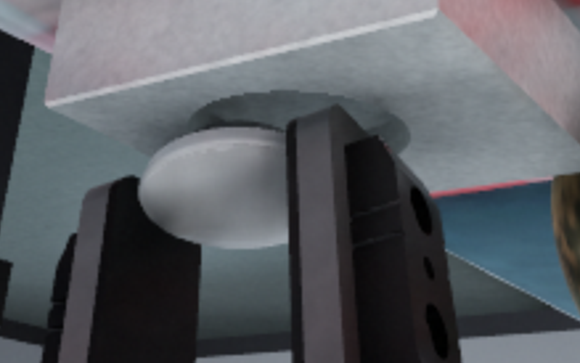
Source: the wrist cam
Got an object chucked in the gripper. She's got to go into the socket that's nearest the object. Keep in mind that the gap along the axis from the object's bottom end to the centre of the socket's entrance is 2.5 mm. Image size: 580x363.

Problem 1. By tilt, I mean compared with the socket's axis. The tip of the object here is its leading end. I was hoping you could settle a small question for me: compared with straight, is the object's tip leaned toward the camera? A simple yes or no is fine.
No
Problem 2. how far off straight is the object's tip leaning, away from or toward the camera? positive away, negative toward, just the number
+13°
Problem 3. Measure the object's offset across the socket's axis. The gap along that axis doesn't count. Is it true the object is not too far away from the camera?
No
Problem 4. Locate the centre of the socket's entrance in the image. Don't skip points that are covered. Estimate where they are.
(298, 135)
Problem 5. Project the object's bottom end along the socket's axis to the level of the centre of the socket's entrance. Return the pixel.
(241, 141)
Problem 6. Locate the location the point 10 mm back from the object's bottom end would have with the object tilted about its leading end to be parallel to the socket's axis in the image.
(235, 221)
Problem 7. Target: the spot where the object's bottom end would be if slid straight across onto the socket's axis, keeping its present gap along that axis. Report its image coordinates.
(297, 151)
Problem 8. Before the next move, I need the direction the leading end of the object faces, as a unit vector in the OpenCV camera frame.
[0.00, -0.73, 0.68]
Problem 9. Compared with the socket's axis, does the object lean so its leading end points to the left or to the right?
left
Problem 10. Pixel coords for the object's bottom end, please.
(240, 156)
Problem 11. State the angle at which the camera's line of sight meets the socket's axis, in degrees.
69°
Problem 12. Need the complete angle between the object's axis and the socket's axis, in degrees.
14°
